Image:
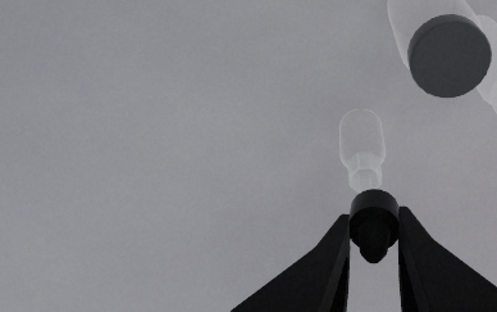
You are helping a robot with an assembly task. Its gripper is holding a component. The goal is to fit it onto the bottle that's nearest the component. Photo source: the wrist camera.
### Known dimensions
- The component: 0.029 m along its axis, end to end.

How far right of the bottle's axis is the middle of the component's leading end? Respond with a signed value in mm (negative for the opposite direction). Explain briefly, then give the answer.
Leading end at (374, 210), bottle at (365, 180)
Gap along the axis ≈ 16.3 mm
Pushed straight on, it lands at (371, 184)
Its miss has a component of 5.7 px right
Scale that way ≈ 2.51 px/mm
Offset = 5.7 / 2.51 = 2.3 mm
So: +2.3
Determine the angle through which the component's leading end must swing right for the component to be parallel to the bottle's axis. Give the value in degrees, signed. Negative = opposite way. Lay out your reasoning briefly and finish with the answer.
Leading end at (374, 210)
20 mm back along its center line: (374, 240)
If it were straight, that would be at (378, 247)
The difference has a component of 3.4 px left
At about 2.96 px/mm, that's 3.4 / 2.96 = 1.1 mm
Its back end leans asin(1.1 / 20) = 3° that way, so its leading end points right
So: -3
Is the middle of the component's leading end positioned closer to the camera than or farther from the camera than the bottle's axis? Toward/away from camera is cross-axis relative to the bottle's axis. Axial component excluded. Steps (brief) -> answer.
Leading end at (374, 210), bottle at (365, 180)
Gap along the axis ≈ 16.3 mm
Pushed straight on, it lands at (371, 184)
Its miss has a component of 5.4 px farther from the camera
Scale that way ≈ 2.04 px/mm
Offset = 5.4 / 2.04 = 2.6 mm
So: farther
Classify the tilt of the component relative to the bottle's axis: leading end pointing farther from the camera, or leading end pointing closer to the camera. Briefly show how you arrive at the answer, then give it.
If it were straight, the component would be seen about 39° from end-on
It's seen about 30° from end-on
Its back end leans 39 - 30 = 9° closer to the camera, so its leading end points farther from the camera
So: farther
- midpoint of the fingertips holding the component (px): (374, 224)
